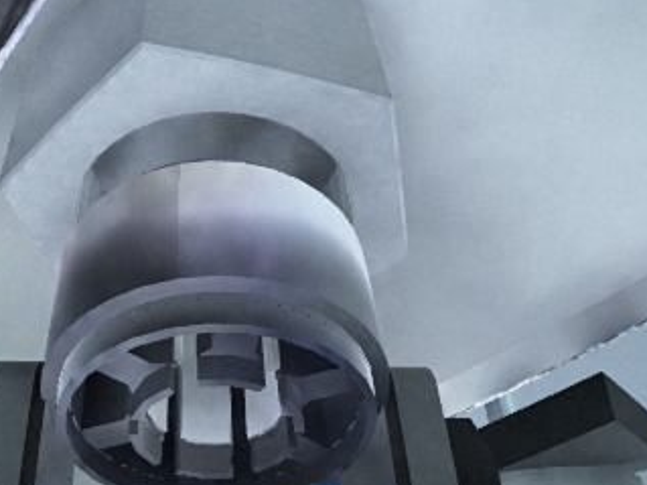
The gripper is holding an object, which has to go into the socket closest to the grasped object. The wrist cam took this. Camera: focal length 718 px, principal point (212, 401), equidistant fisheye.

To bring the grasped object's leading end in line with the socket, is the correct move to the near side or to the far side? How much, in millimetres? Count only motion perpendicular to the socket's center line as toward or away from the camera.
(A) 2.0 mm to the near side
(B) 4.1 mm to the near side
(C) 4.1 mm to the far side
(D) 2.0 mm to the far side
C

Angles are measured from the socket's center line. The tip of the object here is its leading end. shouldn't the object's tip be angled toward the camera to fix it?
yes

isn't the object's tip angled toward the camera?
no

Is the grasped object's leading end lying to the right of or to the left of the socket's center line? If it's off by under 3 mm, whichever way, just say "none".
none
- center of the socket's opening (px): (214, 221)
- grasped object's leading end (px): (212, 268)
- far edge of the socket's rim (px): (214, 304)
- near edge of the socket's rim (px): (214, 111)
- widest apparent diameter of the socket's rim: 279 px
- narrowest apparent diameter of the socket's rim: 191 px
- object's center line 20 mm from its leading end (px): (215, 401)
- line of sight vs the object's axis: 43°
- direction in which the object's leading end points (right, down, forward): [-0.02, -0.80, 0.60]
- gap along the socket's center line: 11.7 mm
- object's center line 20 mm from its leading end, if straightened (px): (213, 415)
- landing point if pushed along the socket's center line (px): (212, 199)
